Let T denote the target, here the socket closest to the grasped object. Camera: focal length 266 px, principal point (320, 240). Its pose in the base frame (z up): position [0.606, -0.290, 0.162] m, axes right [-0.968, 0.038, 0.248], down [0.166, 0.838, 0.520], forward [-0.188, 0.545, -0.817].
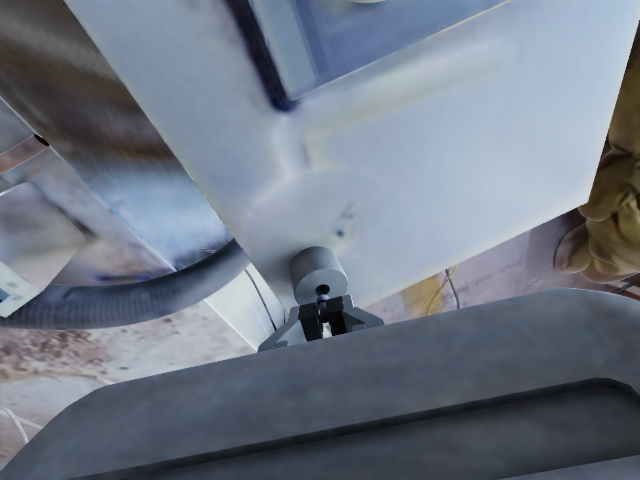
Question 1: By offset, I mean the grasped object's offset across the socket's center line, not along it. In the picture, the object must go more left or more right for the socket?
More right

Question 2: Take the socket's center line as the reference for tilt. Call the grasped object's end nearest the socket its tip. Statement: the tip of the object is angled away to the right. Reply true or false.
true

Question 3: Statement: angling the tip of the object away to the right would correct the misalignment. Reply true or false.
false

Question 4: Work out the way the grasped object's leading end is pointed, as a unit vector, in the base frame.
[-0.20, 0.11, -0.97]

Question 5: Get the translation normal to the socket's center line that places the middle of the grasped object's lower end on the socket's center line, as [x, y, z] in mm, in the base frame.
[-0.8, -3.1, 0.0]

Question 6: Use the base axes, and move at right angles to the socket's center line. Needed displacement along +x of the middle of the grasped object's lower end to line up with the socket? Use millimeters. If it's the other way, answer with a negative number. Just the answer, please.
-1

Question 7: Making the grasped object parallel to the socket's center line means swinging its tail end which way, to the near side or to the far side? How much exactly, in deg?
9° to the far side

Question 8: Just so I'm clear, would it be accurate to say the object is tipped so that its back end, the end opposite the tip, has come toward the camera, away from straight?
Yes

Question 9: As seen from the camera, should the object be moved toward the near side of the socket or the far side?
near

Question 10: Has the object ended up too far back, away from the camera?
Yes

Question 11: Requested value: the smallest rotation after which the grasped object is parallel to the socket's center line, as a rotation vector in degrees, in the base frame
[-6, -12, 0]
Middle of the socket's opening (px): (322, 290)
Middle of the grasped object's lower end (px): (322, 299)
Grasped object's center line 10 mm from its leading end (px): (323, 311)
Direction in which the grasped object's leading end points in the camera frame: [-0.04, -0.45, 0.89]
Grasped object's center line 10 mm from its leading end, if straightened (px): (327, 312)
